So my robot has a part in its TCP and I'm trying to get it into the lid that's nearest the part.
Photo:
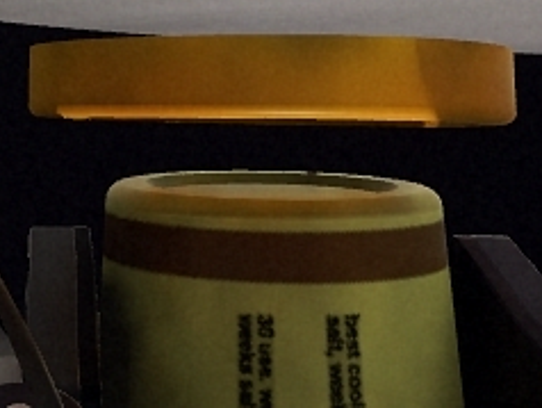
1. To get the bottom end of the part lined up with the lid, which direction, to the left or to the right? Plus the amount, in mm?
left, 0.4 mm
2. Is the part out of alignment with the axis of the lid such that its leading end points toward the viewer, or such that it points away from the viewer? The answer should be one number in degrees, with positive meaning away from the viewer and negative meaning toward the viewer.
-3.9
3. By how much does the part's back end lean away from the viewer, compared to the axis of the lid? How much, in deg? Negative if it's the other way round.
3.9
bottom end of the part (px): (269, 182)
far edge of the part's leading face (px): (268, 168)
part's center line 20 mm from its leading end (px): (275, 363)
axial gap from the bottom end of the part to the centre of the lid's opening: 6.9 mm
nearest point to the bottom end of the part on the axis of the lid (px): (265, 185)
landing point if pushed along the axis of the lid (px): (268, 121)
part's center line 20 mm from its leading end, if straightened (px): (272, 365)
